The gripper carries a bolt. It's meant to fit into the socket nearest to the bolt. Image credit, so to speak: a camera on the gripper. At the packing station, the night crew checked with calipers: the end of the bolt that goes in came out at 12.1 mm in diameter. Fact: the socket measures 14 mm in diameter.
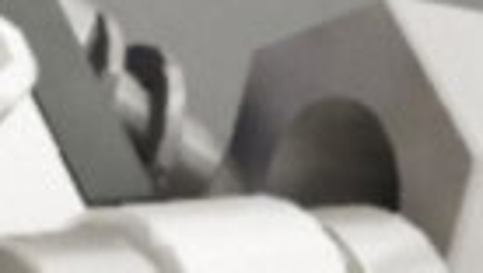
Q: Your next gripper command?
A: Swing the bolt's back end 26 degrees toward the bottom of the picture and 17 degrees nearer to the camera, pivoting on its leading end. Move the bolt 0.9 mm toward the top of the picture and 7.8 mm nearer to the camera. Then slide it straight in.
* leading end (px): [228, 204]
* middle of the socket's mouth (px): [328, 202]
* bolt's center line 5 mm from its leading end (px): [169, 164]
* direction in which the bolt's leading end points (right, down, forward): [0.81, 0.57, 0.13]
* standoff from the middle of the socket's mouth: 2.2 mm
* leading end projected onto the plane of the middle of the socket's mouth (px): [254, 207]
